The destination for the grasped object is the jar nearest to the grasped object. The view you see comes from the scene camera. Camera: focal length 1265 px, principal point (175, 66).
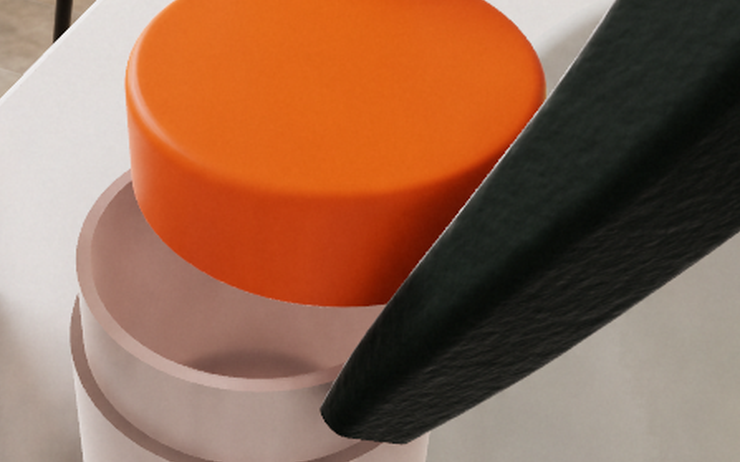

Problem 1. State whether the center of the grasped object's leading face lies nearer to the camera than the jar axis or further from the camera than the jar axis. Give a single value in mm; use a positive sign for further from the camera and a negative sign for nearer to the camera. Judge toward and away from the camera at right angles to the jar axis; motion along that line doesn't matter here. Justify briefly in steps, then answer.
Leading end at (328, 163), jar at (254, 248)
Gap along the axis ≈ 10.1 mm
Pushed straight on, it lands at (325, 217)
Its miss has a component of 34.2 px further from the camera
Scale that way ≈ 4.91 px/mm
Offset = 34.2 / 4.91 = 7.0 mm
Answer: 7.0
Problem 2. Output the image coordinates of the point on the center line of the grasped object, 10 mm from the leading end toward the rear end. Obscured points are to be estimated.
(330, 106)
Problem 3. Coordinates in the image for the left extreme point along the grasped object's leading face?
(133, 157)
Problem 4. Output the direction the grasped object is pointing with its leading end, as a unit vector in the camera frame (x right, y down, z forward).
[0.04, 0.81, 0.58]
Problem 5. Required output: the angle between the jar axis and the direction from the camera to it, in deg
45
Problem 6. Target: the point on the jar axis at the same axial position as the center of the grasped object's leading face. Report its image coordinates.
(255, 194)
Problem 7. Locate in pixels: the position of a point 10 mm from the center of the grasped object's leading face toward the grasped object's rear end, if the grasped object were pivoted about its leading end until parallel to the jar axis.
(331, 107)
